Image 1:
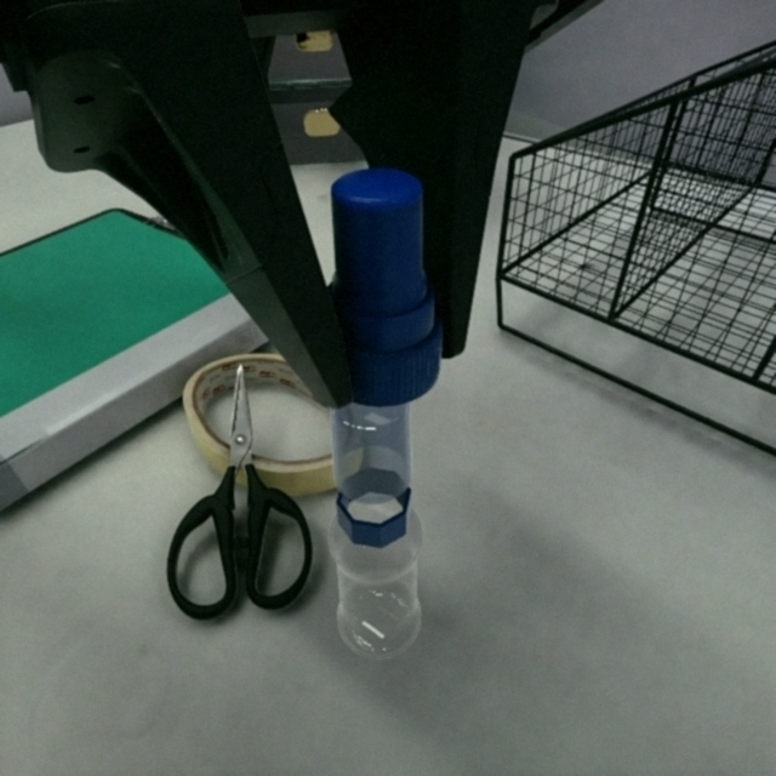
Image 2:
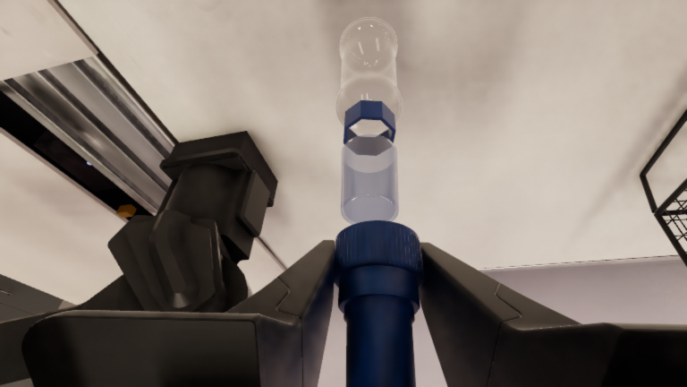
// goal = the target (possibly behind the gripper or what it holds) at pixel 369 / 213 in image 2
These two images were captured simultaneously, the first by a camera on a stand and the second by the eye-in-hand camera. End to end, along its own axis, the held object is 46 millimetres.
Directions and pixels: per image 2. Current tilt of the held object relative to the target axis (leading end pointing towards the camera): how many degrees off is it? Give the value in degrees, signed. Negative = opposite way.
-1
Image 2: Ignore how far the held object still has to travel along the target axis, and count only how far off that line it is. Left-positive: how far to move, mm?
2.3 mm
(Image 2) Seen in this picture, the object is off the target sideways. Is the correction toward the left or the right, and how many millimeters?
Toward the left, 2.3 mm
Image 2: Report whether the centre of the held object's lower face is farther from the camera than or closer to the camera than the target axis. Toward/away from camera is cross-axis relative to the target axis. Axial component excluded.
farther
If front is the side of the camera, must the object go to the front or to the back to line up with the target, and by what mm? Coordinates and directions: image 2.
To the front, 2.4 mm.
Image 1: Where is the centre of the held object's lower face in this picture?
(381, 368)
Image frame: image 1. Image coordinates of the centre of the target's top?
(369, 400)
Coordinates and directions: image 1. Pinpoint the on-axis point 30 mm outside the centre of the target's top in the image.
(365, 299)
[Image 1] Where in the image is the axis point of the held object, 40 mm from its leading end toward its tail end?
(377, 209)
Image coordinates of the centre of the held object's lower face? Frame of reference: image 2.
(376, 243)
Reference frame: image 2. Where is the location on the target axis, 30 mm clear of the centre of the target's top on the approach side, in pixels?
(370, 297)
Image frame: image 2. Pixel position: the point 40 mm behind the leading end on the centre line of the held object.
(380, 379)
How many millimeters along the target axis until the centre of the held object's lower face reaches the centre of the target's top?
10.6 mm
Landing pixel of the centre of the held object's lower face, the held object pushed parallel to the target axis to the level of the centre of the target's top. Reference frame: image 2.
(376, 216)
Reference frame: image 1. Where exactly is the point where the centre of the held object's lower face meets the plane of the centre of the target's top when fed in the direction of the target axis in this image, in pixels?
(382, 401)
